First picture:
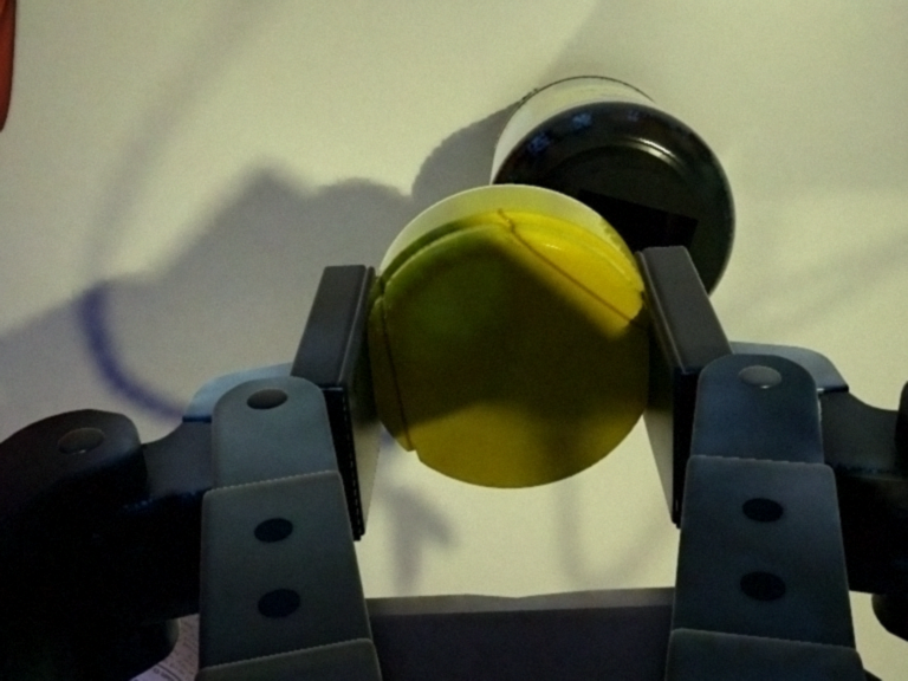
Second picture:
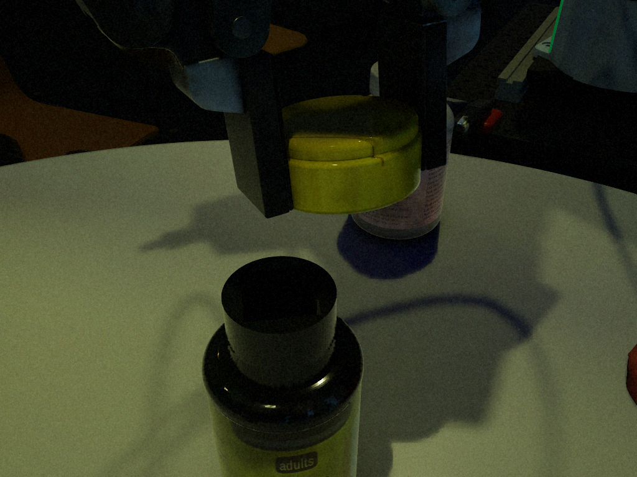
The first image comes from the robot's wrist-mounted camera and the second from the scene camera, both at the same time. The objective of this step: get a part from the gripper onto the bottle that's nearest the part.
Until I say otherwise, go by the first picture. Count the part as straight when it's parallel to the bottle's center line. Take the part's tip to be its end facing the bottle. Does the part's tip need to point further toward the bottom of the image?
Yes

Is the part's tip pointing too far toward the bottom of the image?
No

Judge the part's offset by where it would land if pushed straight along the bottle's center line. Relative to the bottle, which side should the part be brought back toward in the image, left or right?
Right

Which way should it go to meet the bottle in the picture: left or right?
Right

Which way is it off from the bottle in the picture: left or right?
Left
